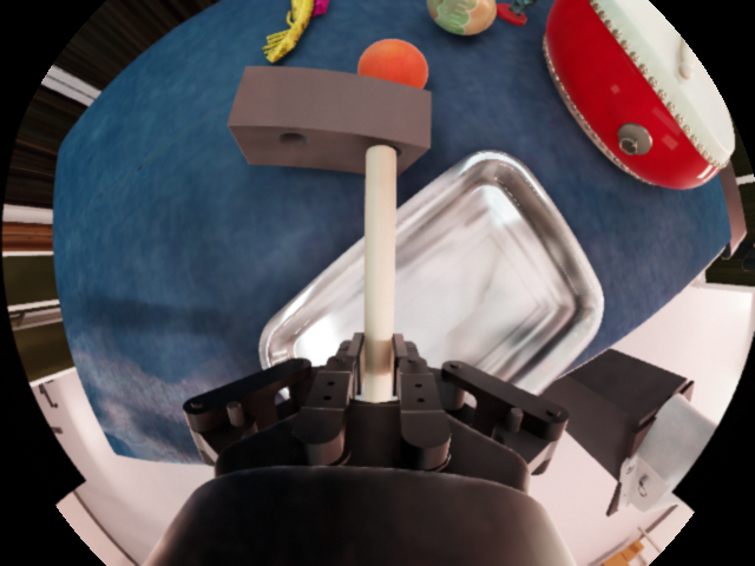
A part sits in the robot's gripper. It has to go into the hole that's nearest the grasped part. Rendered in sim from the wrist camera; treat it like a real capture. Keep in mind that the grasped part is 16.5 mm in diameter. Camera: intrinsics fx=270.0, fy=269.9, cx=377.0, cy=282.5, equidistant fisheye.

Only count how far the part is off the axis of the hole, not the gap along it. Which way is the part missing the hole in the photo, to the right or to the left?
It's missing it to the left.
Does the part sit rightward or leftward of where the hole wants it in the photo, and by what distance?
Leftward, 3.6 mm
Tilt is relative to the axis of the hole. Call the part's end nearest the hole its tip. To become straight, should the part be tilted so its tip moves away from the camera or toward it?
It should be tilted so its tip moves away from the camera.
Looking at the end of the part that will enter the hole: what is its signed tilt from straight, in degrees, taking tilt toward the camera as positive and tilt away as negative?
5°
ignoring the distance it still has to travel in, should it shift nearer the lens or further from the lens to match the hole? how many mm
further from the lens, 9.1 mm
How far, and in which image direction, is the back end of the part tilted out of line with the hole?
3° to the right
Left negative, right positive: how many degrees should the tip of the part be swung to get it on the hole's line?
3°
